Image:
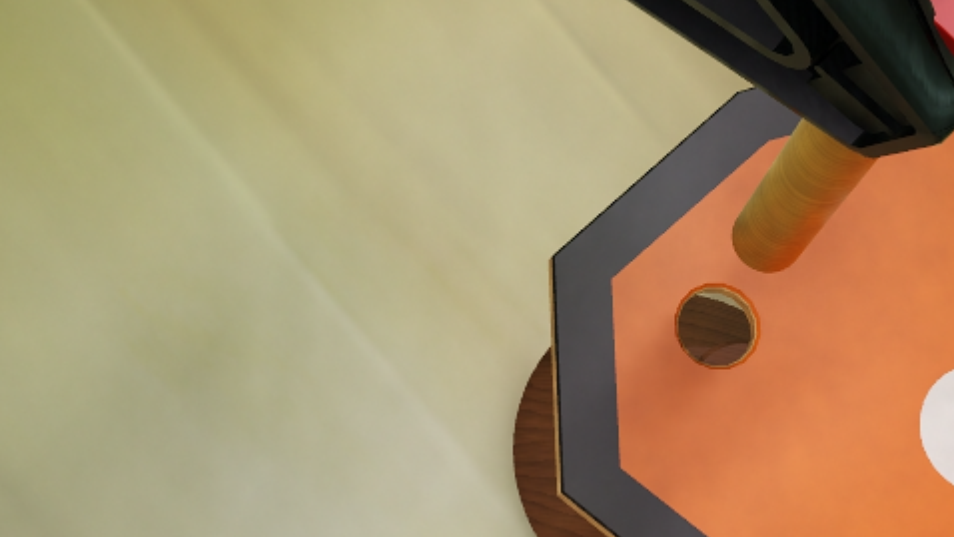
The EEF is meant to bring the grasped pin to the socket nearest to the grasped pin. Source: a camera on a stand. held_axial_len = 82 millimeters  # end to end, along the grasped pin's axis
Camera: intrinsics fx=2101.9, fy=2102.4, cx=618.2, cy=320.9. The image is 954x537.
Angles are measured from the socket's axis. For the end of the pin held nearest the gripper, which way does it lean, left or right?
left
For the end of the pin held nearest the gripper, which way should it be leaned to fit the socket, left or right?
right
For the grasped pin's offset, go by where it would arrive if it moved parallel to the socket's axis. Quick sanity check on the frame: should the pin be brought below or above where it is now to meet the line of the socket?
Below
